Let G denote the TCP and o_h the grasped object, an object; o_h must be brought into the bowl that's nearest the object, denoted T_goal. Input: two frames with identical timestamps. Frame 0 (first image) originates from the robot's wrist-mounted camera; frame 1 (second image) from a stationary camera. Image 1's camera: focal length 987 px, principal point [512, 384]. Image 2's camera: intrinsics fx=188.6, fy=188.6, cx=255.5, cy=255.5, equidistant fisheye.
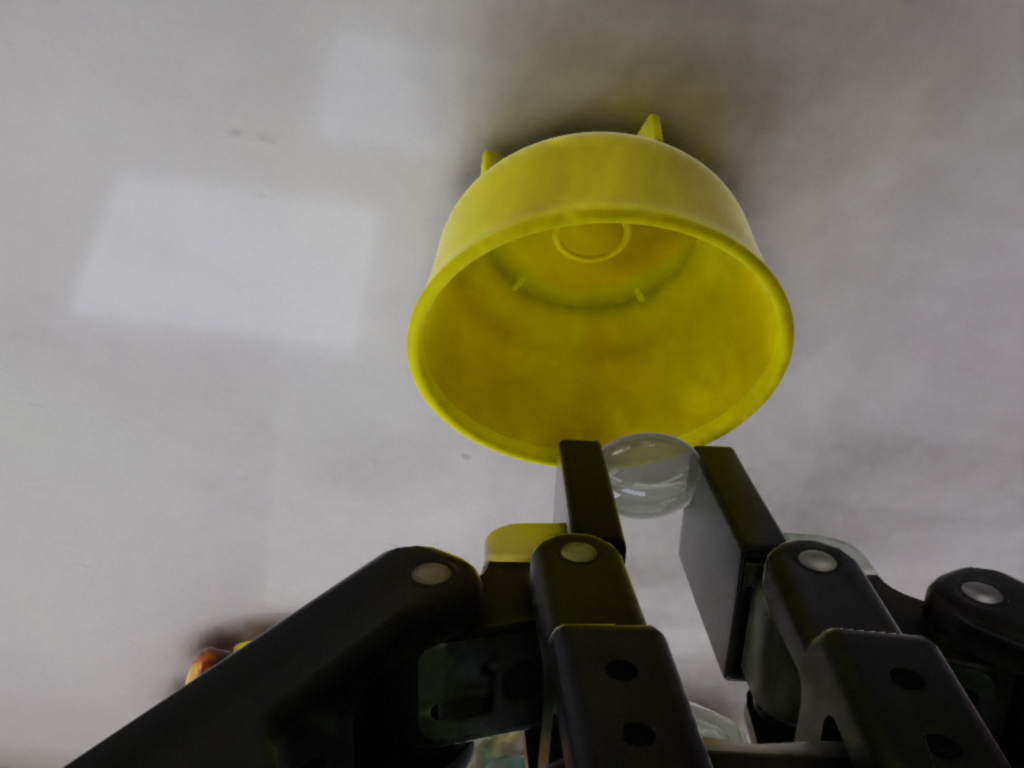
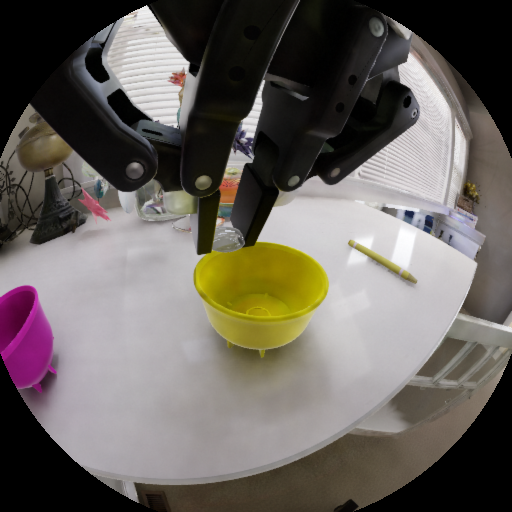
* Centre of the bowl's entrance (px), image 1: [598, 361]
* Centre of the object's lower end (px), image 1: [644, 462]
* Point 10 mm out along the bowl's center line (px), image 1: [601, 412]
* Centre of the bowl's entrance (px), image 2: [262, 268]
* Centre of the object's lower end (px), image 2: [225, 244]
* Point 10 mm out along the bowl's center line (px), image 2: [263, 248]
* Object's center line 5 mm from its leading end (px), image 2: [225, 235]
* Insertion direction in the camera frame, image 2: [-0.06, 0.88, 0.47]
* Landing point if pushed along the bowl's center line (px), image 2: [225, 252]
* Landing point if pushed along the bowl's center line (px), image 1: [642, 442]

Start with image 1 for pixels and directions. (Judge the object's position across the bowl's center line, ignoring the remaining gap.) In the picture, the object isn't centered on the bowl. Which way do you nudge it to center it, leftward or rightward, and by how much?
Leftward, 6.2 mm

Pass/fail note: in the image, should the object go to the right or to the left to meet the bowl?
To the left

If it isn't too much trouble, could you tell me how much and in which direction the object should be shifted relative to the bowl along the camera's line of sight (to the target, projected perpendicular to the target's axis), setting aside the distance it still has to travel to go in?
21.9 mm toward the camera

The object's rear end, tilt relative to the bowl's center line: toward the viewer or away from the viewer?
Toward

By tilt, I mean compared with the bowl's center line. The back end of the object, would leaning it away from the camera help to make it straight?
Yes
